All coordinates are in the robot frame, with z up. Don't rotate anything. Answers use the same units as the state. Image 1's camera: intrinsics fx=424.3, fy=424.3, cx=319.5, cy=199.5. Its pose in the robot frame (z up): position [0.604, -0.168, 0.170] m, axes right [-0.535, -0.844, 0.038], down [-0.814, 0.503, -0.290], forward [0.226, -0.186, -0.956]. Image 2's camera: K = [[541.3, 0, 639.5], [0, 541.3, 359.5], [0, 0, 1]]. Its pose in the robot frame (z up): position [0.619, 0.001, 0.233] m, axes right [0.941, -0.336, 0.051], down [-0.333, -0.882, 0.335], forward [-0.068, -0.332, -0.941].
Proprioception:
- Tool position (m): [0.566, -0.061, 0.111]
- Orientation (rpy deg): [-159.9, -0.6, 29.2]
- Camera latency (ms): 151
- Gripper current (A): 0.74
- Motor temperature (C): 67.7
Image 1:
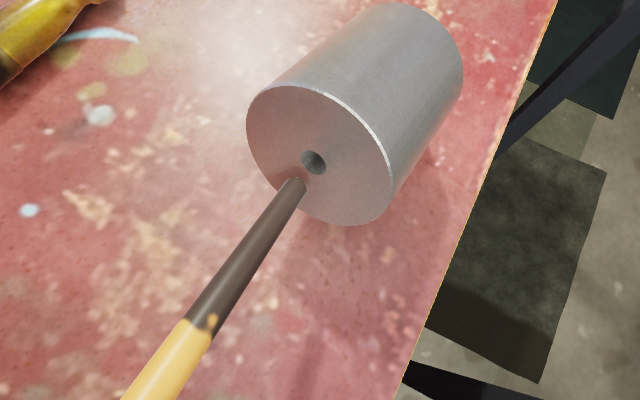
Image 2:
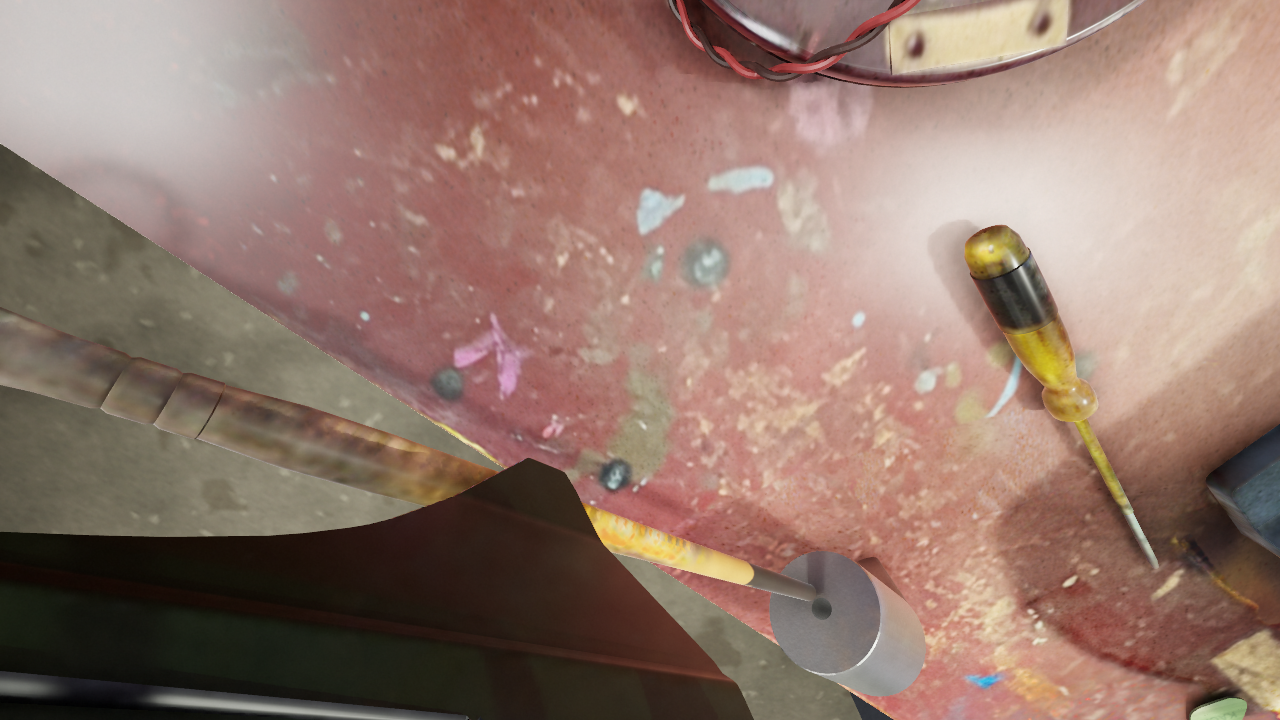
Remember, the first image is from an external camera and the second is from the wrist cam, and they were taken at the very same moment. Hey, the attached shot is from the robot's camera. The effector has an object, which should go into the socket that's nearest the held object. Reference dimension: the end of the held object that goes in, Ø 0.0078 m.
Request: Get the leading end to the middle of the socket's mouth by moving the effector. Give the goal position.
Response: [0.568, -0.067, 0.115]
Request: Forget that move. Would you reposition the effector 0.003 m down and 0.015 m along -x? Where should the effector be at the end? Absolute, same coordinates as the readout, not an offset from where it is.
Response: [0.551, -0.061, 0.108]
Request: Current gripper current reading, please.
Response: 0.74 A
